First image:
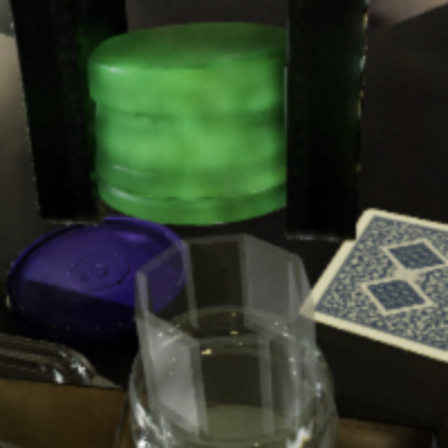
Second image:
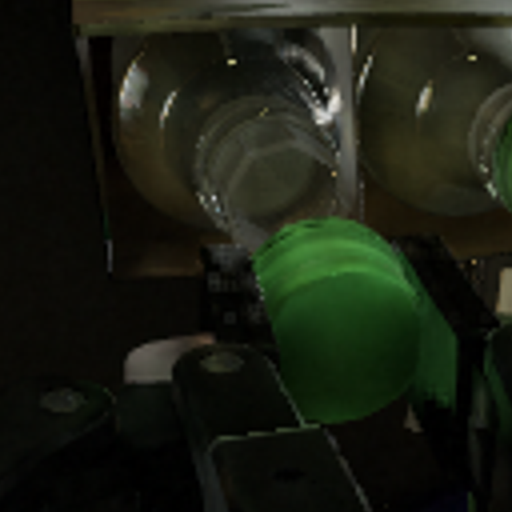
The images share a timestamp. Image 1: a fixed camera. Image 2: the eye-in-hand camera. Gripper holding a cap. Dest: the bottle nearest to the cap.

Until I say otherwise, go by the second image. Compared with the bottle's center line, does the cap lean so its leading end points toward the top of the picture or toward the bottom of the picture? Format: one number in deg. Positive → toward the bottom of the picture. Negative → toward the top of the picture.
-9
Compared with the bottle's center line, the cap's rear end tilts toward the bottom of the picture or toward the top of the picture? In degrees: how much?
9° down
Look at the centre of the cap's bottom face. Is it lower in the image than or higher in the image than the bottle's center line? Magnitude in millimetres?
12.4 mm lower
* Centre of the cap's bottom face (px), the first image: (199, 182)
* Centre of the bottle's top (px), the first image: (218, 285)
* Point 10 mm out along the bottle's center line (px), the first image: (211, 209)
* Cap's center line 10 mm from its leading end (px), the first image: (195, 103)
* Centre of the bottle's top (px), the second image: (287, 202)
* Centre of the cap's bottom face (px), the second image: (319, 290)
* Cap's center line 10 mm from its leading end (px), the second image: (332, 324)
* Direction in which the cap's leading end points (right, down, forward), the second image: [-0.05, -0.39, 0.92]
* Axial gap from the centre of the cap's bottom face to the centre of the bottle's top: 5.6 mm
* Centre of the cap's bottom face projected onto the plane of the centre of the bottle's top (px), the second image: (312, 278)
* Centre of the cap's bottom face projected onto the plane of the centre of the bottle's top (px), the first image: (203, 219)
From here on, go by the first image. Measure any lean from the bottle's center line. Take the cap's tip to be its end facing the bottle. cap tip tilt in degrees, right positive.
-3
